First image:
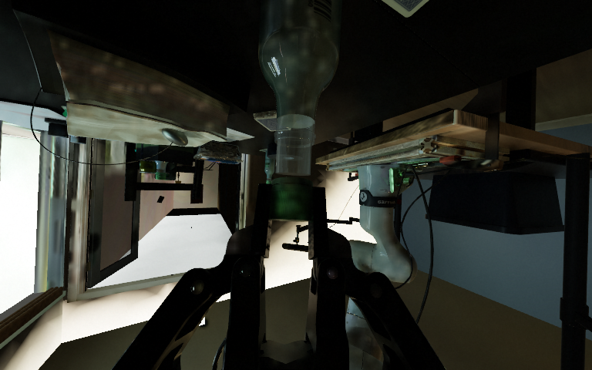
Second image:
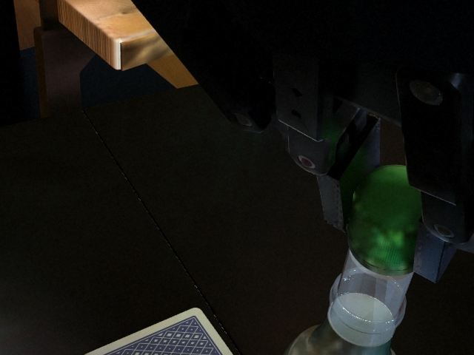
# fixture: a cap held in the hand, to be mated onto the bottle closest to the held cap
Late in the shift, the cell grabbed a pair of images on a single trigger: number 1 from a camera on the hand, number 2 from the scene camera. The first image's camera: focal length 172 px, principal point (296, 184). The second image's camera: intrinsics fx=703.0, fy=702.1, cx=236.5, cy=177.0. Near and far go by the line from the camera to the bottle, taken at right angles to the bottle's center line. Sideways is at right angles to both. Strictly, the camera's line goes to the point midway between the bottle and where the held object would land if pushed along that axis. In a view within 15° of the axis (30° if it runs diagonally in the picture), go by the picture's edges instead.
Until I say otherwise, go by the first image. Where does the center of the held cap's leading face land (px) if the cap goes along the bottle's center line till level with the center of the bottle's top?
(292, 174)

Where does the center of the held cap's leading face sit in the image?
(292, 182)

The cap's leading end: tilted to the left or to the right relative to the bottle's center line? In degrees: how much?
0°

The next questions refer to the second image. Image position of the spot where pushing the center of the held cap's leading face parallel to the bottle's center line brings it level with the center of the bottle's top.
(385, 252)

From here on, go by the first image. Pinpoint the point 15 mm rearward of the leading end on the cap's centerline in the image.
(291, 207)

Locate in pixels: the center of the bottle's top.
(293, 174)

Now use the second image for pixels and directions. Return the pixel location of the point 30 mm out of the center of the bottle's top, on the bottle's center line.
(406, 180)

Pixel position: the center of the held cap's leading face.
(388, 241)

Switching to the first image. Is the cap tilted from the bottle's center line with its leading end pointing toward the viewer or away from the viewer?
Away

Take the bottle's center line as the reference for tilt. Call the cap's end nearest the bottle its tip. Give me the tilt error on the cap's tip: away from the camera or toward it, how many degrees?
Away from the camera, 14°

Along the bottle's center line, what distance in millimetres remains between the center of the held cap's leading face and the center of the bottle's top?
5.0 mm

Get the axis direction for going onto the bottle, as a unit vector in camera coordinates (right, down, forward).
[0.05, -1.00, 0.01]

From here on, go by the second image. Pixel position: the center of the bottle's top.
(382, 254)

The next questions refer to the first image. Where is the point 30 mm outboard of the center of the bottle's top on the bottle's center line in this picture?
(290, 224)

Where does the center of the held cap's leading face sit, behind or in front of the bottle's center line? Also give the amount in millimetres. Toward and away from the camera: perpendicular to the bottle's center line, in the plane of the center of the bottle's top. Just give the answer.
Behind, 1.3 mm

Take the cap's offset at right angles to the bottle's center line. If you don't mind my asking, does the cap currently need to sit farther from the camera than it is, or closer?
closer

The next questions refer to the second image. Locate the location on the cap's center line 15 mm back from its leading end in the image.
(395, 212)

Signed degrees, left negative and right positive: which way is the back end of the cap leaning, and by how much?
-3°

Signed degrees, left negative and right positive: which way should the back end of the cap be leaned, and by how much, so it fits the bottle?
+3°
